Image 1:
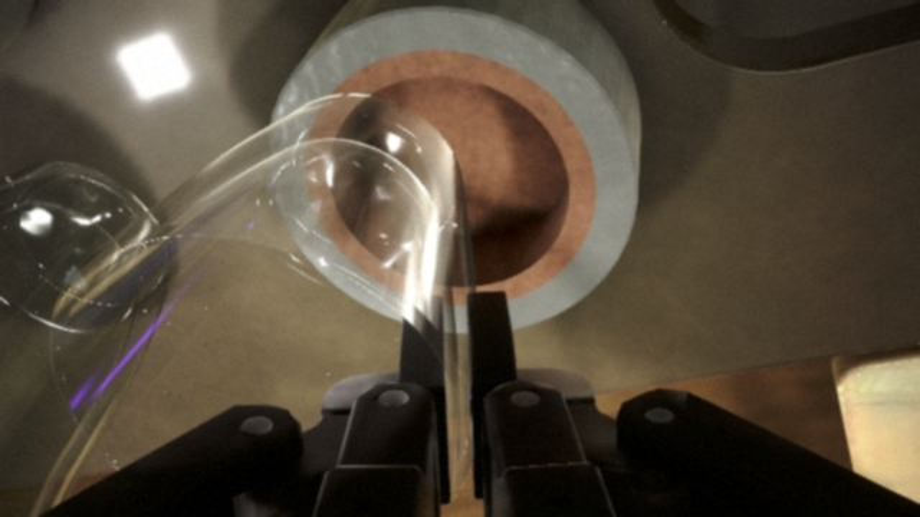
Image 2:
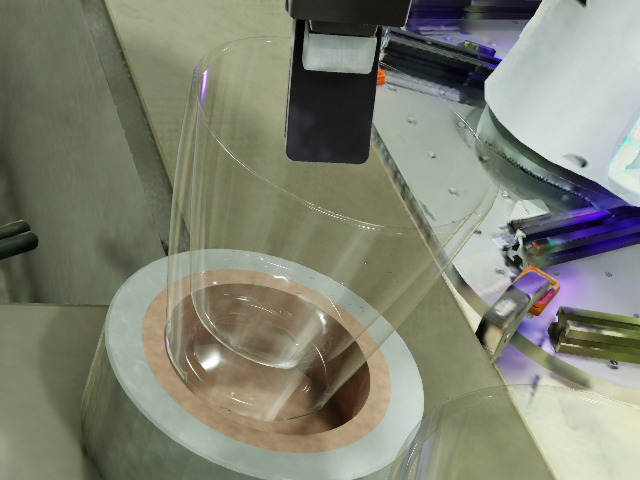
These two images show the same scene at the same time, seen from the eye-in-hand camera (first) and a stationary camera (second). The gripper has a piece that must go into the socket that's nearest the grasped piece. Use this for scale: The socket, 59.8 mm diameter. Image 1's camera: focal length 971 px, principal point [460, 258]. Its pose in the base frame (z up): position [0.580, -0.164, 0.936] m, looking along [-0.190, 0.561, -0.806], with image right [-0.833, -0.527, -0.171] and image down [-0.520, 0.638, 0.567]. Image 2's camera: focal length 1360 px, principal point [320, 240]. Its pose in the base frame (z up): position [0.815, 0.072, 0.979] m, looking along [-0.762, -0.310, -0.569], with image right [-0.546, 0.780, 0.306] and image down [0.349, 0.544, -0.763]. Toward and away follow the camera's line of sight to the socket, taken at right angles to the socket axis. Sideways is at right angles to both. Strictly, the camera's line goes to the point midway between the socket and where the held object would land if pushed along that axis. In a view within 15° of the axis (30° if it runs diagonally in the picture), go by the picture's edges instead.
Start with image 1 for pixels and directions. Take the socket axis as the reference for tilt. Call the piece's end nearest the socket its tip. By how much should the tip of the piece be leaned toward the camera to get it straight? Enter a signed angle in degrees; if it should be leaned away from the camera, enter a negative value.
-2°

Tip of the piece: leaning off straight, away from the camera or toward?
Toward

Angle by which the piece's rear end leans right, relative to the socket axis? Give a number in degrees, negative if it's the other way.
1

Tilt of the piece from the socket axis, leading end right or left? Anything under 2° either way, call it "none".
none

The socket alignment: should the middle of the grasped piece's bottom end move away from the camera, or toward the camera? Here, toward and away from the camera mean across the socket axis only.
away
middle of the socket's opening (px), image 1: [447, 189]
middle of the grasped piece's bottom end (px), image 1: [366, 180]
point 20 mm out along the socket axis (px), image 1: [431, 233]
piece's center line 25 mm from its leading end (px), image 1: [337, 242]
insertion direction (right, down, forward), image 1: [0.17, -0.57, 0.81]
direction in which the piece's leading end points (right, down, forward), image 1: [0.17, -0.60, 0.78]
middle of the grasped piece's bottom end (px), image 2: [249, 359]
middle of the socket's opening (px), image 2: [269, 355]
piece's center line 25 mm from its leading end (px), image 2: [280, 289]
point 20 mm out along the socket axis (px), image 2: [290, 302]
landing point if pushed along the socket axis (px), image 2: [237, 389]
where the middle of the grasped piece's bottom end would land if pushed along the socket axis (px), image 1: [378, 156]

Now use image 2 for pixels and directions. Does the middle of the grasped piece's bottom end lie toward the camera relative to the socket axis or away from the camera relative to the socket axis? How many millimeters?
toward, 18 mm

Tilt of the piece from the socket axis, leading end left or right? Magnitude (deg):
left, 2°

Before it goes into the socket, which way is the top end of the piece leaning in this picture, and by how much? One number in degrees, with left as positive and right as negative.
-2°
